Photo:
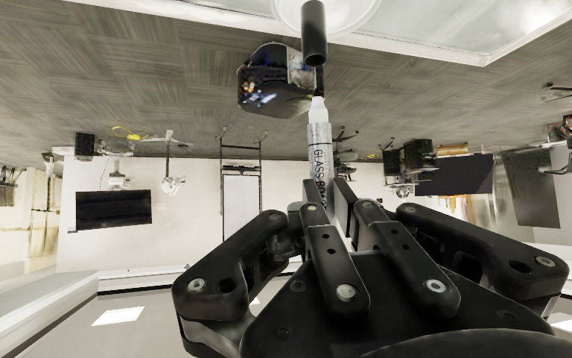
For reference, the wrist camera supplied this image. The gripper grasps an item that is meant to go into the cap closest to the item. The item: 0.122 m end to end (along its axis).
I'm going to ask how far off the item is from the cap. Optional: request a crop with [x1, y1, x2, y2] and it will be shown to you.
[250, 40, 360, 150]
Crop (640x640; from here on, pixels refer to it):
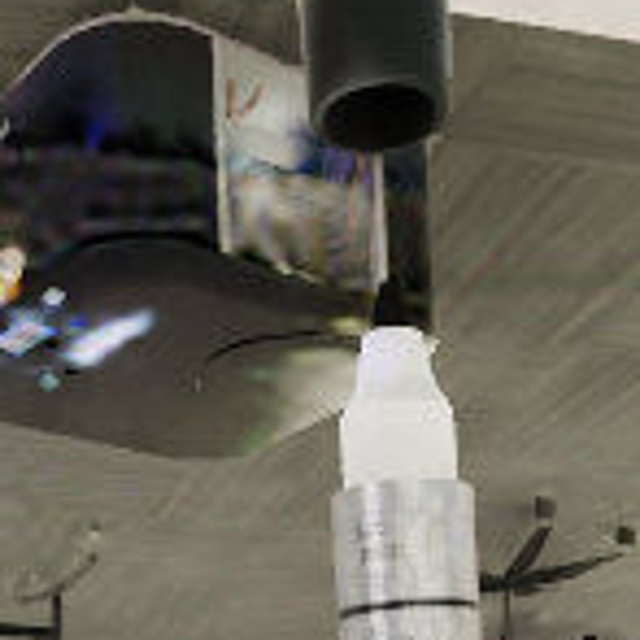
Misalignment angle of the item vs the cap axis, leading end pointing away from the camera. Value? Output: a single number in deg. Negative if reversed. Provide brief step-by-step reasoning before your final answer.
If it were straight, the item would be seen about 64° from end-on
It's seen about 70° from end-on
Its tail end leans 70 - 64 = 6° further from the camera, so its leading end points nearer to the camera
Final answer: -6
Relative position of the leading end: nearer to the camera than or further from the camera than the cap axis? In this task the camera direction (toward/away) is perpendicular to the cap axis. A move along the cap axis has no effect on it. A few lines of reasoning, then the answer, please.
Leading end at (388, 279), cap at (379, 118)
Gap along the axis ≈ 20.4 mm
Pushed straight in, it lands at (378, 110)
Its miss has a component of 8.5 px nearer to the camera
Scale that way ≈ 4.96 px/mm
Offset = 8.5 / 4.96 = 1.7 mm
Final answer: Nearer
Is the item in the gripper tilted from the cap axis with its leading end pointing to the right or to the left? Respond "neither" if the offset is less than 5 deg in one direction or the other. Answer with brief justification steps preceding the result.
Leading end at (388, 279)
30 mm back along its center line: (404, 546)
If it were straight, that would be at (402, 539)
The difference has a component of 1.4 px to the right
At about 9.14 px/mm, that's 1.4 / 9.14 = 0.2 mm
Its tail end leans asin(0.2 / 30) = 0° that way
Final answer: neither
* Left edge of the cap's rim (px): (321, 125)
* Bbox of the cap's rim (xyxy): [321, 83, 438, 150]
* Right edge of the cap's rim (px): (439, 111)
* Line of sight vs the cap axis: 59 deg
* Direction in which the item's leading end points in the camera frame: [-0.06, -1.00, 0.03]
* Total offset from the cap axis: 1.7 mm
